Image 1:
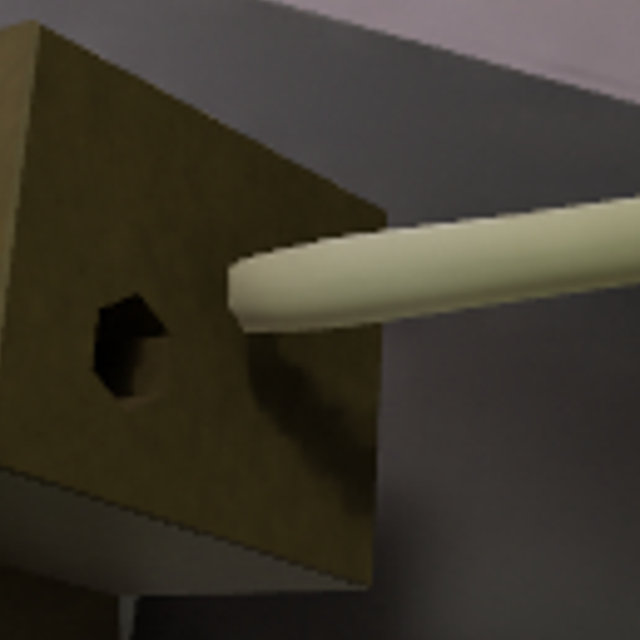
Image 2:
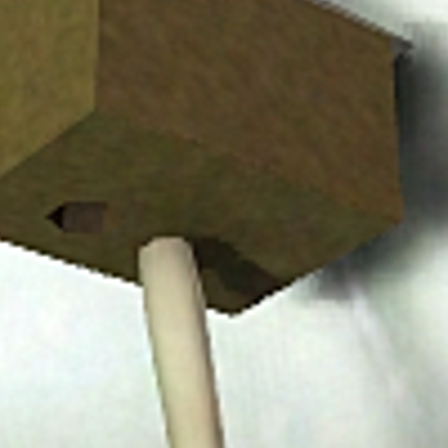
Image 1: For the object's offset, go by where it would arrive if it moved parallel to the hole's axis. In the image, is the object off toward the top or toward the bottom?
Top

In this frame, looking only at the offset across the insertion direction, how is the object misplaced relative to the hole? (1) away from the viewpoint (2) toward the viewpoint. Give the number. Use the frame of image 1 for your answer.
1

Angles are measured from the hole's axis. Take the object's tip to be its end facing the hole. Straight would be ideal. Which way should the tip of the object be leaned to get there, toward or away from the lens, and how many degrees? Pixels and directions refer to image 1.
Away from the lens, 10°

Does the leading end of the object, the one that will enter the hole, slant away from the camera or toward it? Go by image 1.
toward
